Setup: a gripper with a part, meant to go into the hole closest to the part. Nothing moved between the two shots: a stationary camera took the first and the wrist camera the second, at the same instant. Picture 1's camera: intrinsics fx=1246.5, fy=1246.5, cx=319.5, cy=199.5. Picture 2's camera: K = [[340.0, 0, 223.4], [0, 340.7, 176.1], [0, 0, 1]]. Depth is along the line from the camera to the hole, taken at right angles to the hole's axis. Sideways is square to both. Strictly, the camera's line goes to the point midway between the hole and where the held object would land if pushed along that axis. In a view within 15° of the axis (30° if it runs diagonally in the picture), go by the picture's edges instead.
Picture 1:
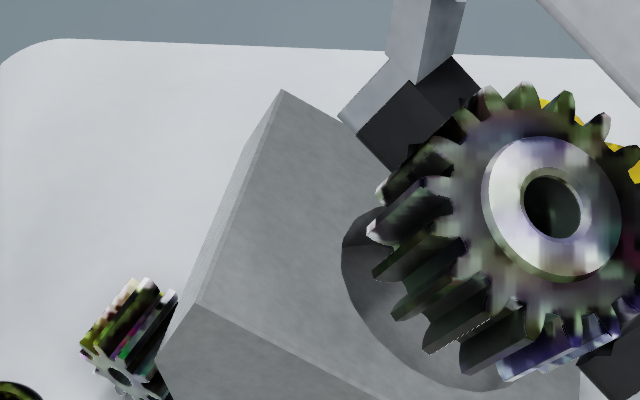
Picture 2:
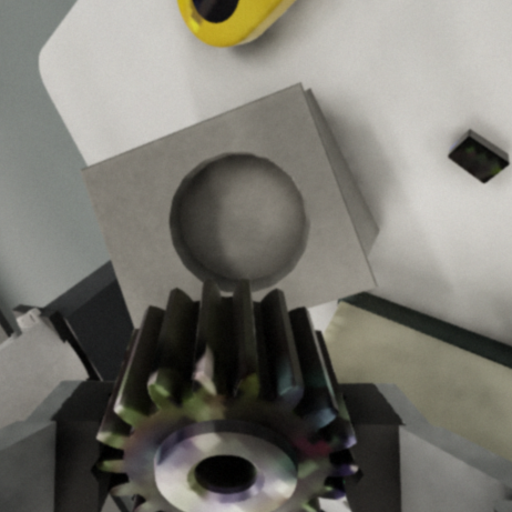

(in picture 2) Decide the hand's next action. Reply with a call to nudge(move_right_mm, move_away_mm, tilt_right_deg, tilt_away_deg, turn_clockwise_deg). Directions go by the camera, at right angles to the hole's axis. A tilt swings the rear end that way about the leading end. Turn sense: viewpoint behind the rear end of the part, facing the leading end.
nudge(-10.6, -27.3, -13, -17, 0)
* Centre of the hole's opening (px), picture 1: [440, 294]
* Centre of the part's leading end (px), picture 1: [486, 254]
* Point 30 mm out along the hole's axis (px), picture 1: [512, 214]
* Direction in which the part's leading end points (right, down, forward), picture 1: [-0.34, 0.36, 0.87]
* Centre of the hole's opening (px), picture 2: [237, 222]
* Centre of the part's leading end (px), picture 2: [227, 357]
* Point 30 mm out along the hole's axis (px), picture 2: [227, 238]
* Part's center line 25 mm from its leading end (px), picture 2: [225, 468]
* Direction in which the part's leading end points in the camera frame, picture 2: [0.02, -0.35, 0.94]
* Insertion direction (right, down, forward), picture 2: [0.14, -0.01, 0.99]
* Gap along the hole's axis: 39 mm
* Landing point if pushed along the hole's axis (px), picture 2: [240, 301]
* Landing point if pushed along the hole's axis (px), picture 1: [387, 362]
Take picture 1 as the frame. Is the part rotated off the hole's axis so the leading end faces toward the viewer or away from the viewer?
Away
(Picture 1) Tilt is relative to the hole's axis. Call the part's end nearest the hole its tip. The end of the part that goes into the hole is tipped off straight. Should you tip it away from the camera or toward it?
toward
